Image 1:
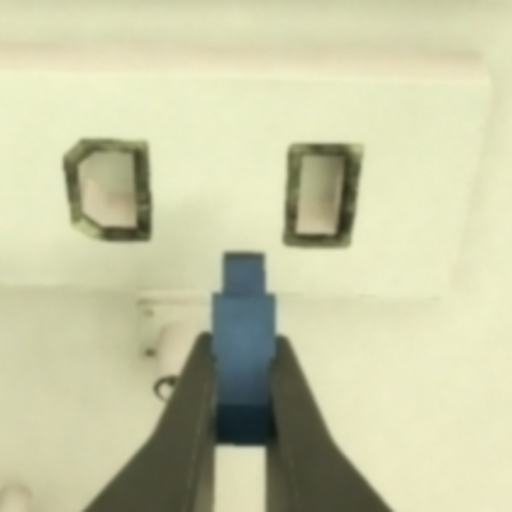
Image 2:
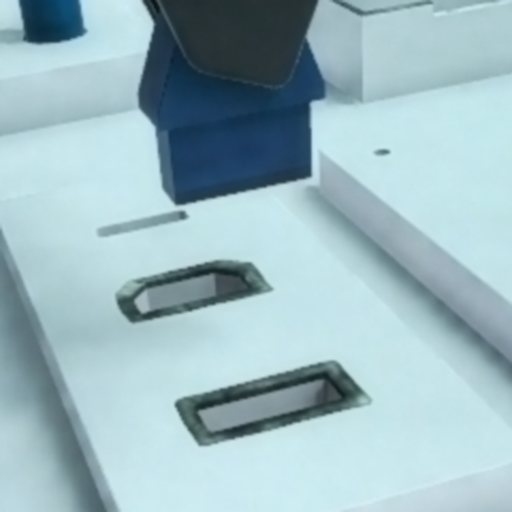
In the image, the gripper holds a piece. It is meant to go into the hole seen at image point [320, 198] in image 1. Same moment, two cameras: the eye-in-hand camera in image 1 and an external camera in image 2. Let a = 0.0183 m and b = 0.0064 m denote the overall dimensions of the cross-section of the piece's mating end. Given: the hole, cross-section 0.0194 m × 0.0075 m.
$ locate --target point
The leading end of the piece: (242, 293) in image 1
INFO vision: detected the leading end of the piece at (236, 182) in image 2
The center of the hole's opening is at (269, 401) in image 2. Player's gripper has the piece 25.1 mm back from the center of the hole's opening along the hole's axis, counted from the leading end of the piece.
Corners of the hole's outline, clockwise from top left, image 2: (192, 404), (326, 370), (348, 397), (209, 433)
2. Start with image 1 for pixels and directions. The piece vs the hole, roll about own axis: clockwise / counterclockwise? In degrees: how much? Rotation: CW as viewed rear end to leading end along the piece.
Counterclockwise, 0.1 degrees
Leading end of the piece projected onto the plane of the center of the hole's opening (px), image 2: (250, 353)
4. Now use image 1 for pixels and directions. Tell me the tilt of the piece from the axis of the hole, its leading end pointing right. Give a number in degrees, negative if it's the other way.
-1.1
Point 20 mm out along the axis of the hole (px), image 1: (323, 281)
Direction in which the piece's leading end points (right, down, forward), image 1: [0.05, -0.71, 0.70]
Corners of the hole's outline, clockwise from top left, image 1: (301, 154), (346, 155), (337, 239), (295, 238)
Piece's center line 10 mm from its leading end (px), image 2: (231, 103)
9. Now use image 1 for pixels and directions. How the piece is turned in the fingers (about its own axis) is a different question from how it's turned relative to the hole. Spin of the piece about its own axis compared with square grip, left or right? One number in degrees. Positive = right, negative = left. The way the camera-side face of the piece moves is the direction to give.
0.2
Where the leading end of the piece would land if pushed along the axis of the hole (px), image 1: (245, 188)
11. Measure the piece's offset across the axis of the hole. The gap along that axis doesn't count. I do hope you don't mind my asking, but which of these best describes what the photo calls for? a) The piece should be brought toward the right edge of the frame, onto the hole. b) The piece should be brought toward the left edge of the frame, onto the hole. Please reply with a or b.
a
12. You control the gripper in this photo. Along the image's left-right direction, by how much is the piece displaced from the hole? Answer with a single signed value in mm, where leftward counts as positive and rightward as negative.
+12.8 mm
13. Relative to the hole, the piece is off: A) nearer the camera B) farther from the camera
A
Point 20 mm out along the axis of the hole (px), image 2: (260, 262)
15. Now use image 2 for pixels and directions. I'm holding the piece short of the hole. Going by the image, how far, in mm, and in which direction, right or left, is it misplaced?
2.2 mm, left
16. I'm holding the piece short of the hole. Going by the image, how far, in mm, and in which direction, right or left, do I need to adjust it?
2.2 mm, right
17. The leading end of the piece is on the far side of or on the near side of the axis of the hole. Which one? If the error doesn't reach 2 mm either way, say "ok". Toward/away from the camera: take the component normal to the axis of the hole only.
Far side
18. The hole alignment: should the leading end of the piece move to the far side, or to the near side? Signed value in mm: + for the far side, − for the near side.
-12.8
